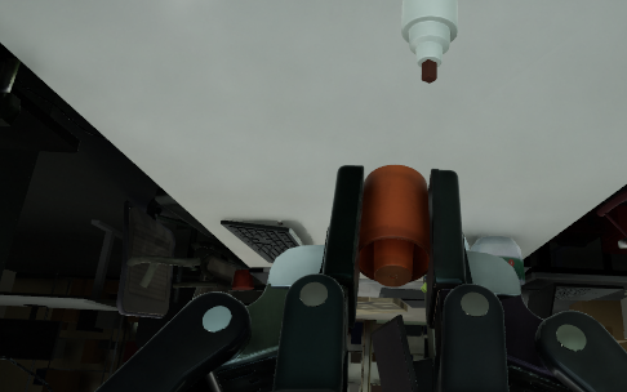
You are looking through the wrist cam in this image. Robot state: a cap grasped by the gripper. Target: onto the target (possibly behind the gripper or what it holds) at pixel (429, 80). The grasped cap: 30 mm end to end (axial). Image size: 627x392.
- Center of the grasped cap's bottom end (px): (395, 187)
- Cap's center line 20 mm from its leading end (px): (393, 243)
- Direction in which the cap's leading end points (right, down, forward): [0.05, -0.67, 0.74]
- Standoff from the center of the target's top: 34.8 mm
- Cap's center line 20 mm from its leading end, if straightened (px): (393, 258)
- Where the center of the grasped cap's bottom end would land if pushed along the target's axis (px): (399, 79)
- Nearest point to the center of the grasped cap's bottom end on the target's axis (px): (428, 188)

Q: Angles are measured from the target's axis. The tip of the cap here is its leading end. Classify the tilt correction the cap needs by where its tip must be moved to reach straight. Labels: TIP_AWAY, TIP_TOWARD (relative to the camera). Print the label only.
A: TIP_TOWARD
